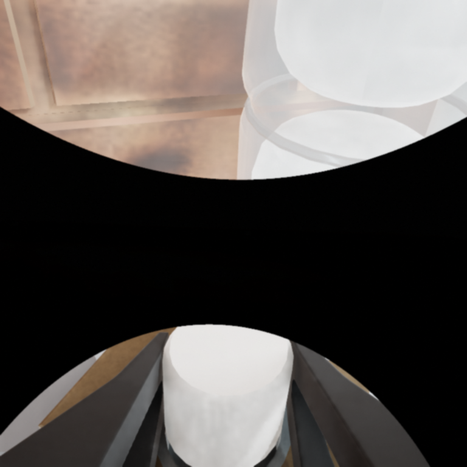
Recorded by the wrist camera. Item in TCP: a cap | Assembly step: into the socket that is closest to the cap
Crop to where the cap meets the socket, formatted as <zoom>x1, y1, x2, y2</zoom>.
<zoom>100, 257, 310, 467</zoom>
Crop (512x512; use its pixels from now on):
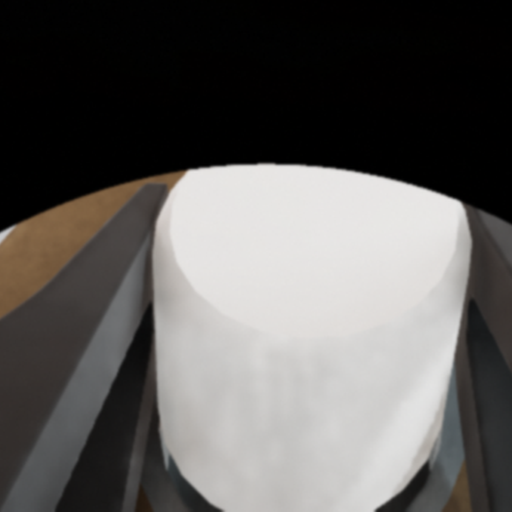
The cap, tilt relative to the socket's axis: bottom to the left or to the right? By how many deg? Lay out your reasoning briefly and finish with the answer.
Bottom at [303, 381]
20 mm back along its center line: [310, 271]
If it were straight, that would be at [309, 287]
The difference has a component of 0.5 px to the right
At about 8.66 px/mm, that's 0.5 / 8.66 = 0.1 mm
Its upper end leans asin(0.1 / 20) = 0° that way
Answer: 0°
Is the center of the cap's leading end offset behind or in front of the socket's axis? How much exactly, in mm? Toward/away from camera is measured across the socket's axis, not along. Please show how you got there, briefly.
Bottom at [303, 381], socket at [303, 399]
Gap along the axis ≈ 5.0 mm
Pushed straight in, it lands at [302, 401]
Its miss has a component of 2.0 px toward the viewer
Scale that way ≈ 7.46 px/mm
Offset = 2.0 / 7.46 = 0.3 mm
Answer: 0.3 mm in front
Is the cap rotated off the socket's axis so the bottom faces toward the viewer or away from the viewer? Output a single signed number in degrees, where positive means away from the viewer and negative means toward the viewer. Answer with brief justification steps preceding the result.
Bottom at [303, 381]
20 mm back along its center line: [310, 271]
If it were straight, that would be at [309, 287]
The difference has a component of 17.4 px away from the viewer
At about 7.54 px/mm, that's 17.4 / 7.54 = 2.3 mm
Its upper end leans asin(2.3 / 20) = 7° that way, so its bottom points toward the viewer
Answer: -7
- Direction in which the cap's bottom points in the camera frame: [-0.05, 0.86, 0.51]
